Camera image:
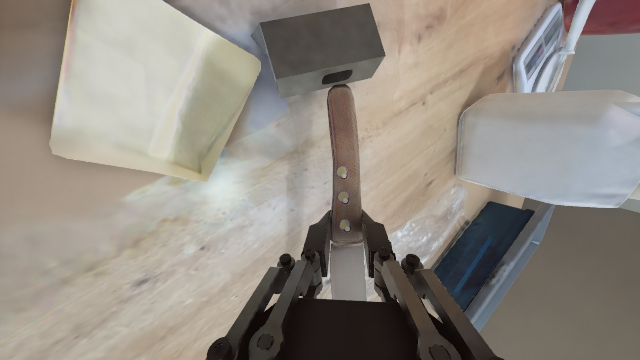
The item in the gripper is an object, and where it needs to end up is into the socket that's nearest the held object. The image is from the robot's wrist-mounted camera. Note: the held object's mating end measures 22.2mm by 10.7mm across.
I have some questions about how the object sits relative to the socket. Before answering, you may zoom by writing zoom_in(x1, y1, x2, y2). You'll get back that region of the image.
zoom_in(280, 50, 410, 180)
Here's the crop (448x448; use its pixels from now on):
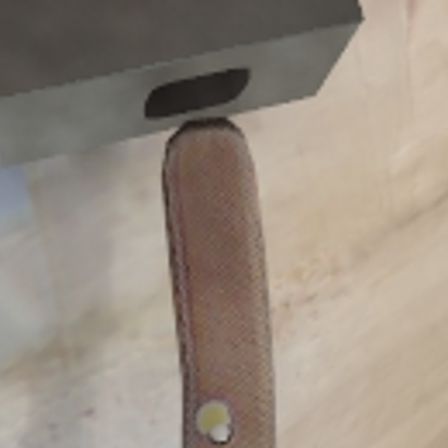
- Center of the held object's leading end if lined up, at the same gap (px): (207, 130)
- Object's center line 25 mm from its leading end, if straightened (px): (235, 227)
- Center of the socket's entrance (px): (196, 94)
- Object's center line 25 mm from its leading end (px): (212, 233)
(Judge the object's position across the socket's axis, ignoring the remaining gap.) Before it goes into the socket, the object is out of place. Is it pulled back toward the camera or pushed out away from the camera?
Pulled back
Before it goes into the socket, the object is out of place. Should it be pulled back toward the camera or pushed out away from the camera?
Pushed out
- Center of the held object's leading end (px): (204, 125)
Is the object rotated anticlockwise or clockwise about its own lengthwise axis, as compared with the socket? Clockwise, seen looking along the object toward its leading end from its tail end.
Anticlockwise
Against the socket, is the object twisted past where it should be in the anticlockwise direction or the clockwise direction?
anticlockwise
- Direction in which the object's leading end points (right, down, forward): [-0.07, -1.00, -0.02]
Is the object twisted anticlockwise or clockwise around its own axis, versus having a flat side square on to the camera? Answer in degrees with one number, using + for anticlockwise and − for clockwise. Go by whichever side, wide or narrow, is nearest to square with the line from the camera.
-5
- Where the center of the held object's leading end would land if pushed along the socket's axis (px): (193, 87)
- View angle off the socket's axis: 63 degrees
